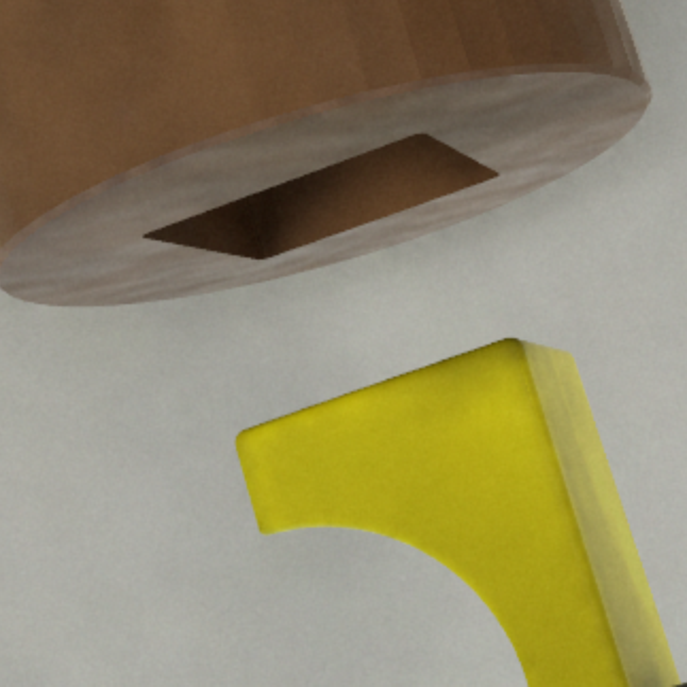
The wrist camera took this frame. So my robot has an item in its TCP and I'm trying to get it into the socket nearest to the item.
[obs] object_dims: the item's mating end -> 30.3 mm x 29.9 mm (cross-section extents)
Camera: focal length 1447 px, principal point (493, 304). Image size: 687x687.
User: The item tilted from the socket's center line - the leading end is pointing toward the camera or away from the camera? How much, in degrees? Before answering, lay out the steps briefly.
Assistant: Leading end at (413, 385)
30 mm back along its center line: (499, 670)
If it were straight, that would be at (497, 669)
The difference has a component of 0.7 px toward the camera
At about 1.21 px/mm, that's 0.7 / 1.21 = 0.6 mm
Its rear end leans asin(0.6 / 30) = 1° that way, so its leading end points away from the camera
So: Away, 1°
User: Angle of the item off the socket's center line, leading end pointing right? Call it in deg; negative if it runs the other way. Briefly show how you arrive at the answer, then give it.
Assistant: Leading end at (413, 385)
30 mm back along its center line: (499, 670)
If it were straight, that would be at (497, 669)
The difference has a component of 1.6 px right
At about 9.95 px/mm, that's 1.6 / 9.95 = 0.2 mm
Its rear end leans asin(0.2 / 30) = 0° that way
So: 0
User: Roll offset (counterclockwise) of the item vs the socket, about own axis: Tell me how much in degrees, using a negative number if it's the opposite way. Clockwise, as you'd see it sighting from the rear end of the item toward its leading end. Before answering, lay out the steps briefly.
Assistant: Across its leading end, its midline runs from (284, 429) to (547, 340)
Matched to the socket, that would run from (285, 429) to (546, 340)
So it's rolled about 1° clockwise
So: -1
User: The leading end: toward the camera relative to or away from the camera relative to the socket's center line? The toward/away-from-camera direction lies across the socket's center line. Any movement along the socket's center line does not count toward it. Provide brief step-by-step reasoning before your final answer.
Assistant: Leading end at (413, 385), socket at (333, 203)
Gap along the axis ≈ 23.3 mm
Pushed straight in, it lands at (349, 174)
Its miss has a component of 23.4 px toward the camera
Scale that way ≈ 2.06 px/mm
Offset = 23.4 / 2.06 = 11.4 mm
So: Toward
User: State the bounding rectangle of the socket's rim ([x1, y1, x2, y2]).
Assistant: [137, 130, 502, 260]
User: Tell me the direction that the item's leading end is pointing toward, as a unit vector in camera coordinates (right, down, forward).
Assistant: [-0.30, -0.94, 0.14]
